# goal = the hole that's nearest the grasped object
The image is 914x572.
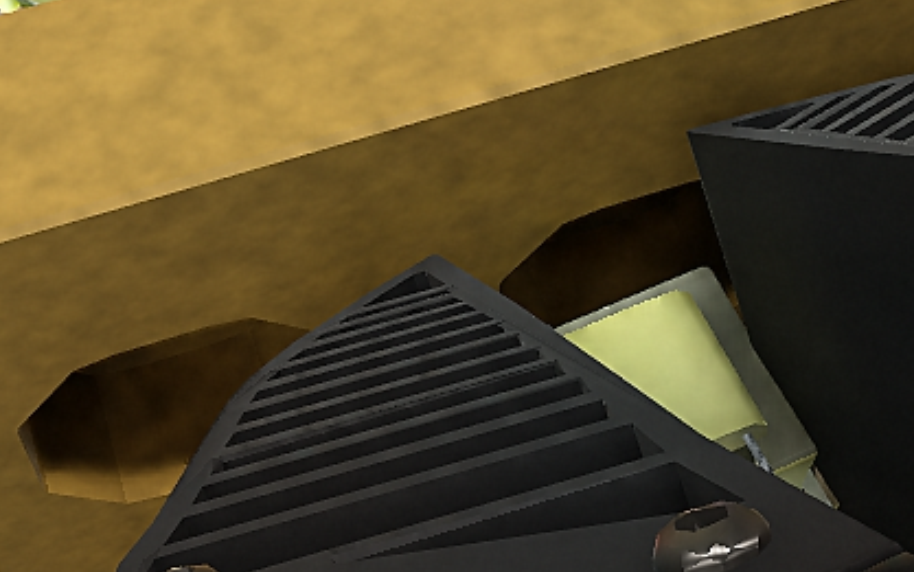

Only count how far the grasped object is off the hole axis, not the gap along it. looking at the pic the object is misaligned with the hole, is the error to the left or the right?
to the left
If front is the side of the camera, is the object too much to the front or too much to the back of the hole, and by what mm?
Too much to the front, 4.3 mm.
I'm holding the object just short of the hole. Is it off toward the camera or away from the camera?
It's off toward the camera.
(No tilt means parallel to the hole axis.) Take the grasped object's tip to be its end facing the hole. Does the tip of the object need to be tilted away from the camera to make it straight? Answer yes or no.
yes
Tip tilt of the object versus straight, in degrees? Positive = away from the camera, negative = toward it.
-12°
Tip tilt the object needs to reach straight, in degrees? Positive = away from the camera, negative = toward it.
+12°
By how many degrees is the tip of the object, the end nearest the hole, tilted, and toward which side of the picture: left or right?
4° to the left
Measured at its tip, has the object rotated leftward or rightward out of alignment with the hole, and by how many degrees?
Leftward, 4°
